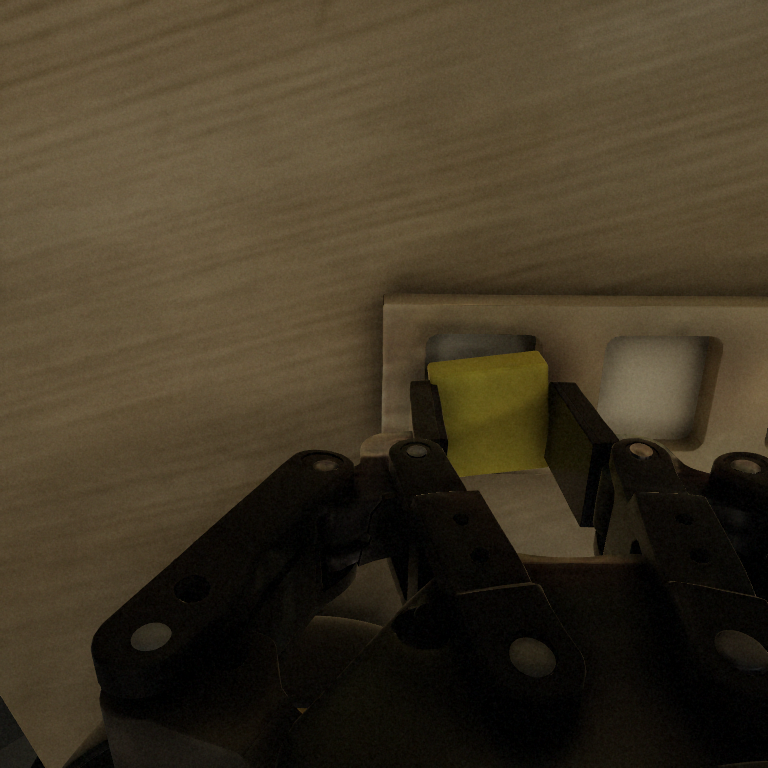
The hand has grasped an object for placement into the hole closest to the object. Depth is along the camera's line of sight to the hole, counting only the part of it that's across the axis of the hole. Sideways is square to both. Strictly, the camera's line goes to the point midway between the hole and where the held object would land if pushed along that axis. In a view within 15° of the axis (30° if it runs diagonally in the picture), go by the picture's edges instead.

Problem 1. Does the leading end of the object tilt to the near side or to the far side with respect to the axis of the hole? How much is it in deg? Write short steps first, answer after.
Leading end at [485, 407]
10 mm back along its center line: [491, 422]
If it were straight, that would be at [490, 421]
The difference has a component of 1.7 px to the far side
At about 3.42 px/mm, that's 1.7 / 3.42 = 0.5 mm
Its rear end leans asin(0.5 / 10) = 3° that way, so its leading end points to the near side
Answer: near side, 3 deg
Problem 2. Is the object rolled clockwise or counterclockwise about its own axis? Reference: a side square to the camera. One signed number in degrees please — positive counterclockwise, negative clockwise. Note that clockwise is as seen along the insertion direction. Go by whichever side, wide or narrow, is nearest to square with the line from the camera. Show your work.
Across its leading end, its midline runs from [431, 413] to [540, 400]
Square to the camera, that would run from [434, 425] to [537, 387]
So it's rolled about 16° clockwise
Answer: -16
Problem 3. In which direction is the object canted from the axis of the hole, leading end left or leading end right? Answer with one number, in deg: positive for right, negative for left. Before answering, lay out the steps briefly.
Leading end at [485, 407]
10 mm back along its center line: [491, 422]
If it were straight, that would be at [490, 421]
The difference has a component of 0.3 px right
At about 3.8 px/mm, that's 0.3 / 3.8 = 0.1 mm
Its rear end leans asin(0.1 / 10) = 1° that way, so its leading end points left
Answer: -1
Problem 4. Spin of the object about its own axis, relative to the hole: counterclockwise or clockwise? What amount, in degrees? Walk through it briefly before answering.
Across its leading end, its midline runs from [431, 413] to [540, 400]
Matched to the hole, that would run from [431, 406] to [539, 407]
So it's rolled about 7° counterclockwise
Answer: counterclockwise, 7 deg
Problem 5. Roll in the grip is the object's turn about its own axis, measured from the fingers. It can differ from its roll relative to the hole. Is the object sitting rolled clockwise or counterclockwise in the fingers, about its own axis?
counterclockwise
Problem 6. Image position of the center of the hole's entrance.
[480, 393]
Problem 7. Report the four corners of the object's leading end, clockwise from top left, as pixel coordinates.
[426, 361], [538, 348], [541, 449], [436, 461]
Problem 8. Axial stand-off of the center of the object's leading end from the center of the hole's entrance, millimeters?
9.4 mm
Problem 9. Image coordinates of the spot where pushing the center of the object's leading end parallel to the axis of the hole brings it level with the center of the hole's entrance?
[481, 394]
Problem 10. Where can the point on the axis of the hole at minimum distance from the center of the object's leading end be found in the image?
[485, 405]
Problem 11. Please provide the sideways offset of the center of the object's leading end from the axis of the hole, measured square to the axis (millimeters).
0.3 mm
